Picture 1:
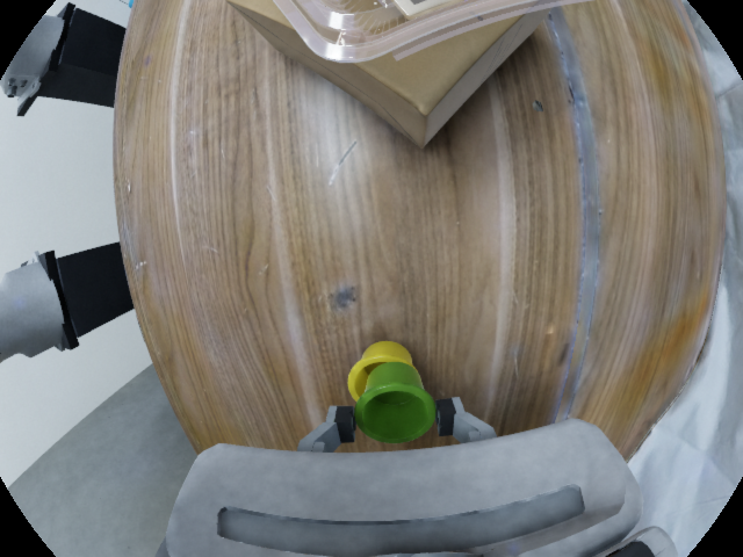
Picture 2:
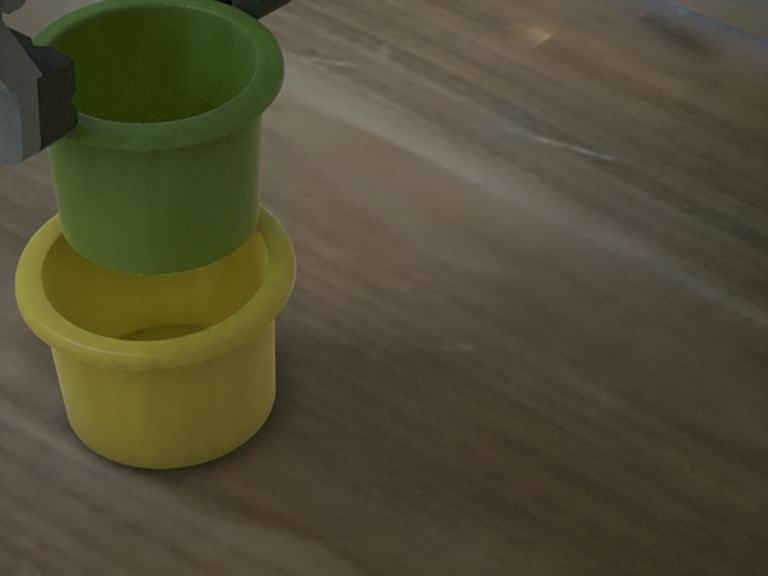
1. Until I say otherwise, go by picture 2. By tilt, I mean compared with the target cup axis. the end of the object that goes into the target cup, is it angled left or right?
left
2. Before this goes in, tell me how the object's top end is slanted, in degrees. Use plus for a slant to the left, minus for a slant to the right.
-2°
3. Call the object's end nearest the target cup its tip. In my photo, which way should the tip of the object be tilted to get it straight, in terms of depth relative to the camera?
Away from the camera
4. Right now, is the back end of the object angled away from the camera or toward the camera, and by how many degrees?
Away from the camera, 3 degrees
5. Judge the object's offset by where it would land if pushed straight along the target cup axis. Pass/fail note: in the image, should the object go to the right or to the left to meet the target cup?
To the left
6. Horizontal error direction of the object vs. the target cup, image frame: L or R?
R
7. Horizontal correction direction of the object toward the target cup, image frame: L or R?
L
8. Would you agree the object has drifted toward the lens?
No
